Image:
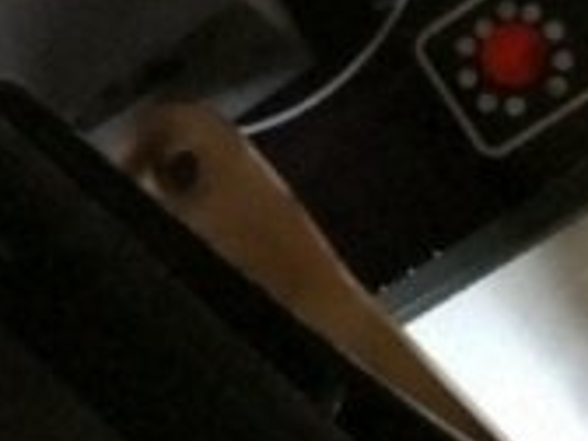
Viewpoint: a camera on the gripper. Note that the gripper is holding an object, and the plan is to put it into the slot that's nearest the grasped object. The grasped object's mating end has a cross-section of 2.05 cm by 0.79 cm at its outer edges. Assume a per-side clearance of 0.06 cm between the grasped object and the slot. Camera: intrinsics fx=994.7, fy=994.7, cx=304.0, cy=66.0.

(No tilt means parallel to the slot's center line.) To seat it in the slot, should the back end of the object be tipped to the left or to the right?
left
